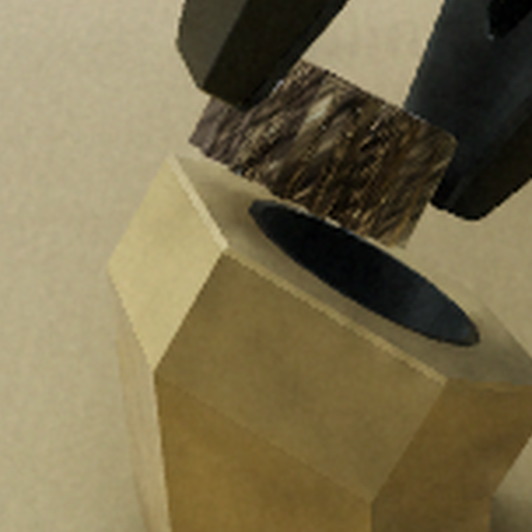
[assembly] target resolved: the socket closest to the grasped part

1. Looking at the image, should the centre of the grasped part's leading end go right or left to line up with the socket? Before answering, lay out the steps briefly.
Leading end at (297, 194), socket at (366, 271)
Gap along the axis ≈ 3.4 mm
Pushed straight in, it lands at (277, 227)
Its miss has a component of 98.0 px left
Scale that way ≈ 11.29 px/mm
Offset = 98.0 / 11.29 = 8.7 mm
Final answer: right
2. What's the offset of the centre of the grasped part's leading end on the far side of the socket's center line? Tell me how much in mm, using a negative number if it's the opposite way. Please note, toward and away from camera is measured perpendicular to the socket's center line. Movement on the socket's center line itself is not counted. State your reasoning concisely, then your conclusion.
Leading end at (297, 194), socket at (366, 271)
Gap along the axis ≈ 3.4 mm
Pushed straight in, it lands at (277, 227)
Its miss has a component of 7.6 px toward the camera
Scale that way ≈ 2.55 px/mm
Offset = 7.6 / 2.55 = 3.0 mm
Final answer: -3.0
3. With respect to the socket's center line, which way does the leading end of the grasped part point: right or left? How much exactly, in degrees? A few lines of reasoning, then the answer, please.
Leading end at (297, 194)
10 mm back along its center line: (348, 91)
If it were straight, that would be at (354, 95)
The difference has a component of 7.6 px left
At about 11.68 px/mm, that's 7.6 / 11.68 = 0.7 mm
Its rear end leans asin(0.7 / 10) = 4° that way, so its leading end points right
Final answer: right, 4°
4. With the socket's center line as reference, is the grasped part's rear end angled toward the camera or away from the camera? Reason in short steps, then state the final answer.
If it were straight, the grasped part would be seen about 78° from end-on
It's seen about 85° from end-on
Its rear end leans 85 - 78 = 7° away from the camera, so its leading end points toward the camera
Final answer: away
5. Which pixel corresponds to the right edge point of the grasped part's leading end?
(404, 249)
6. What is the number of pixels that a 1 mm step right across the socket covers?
11.1
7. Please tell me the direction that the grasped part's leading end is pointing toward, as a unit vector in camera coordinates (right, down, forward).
[-0.45, 0.88, 0.13]
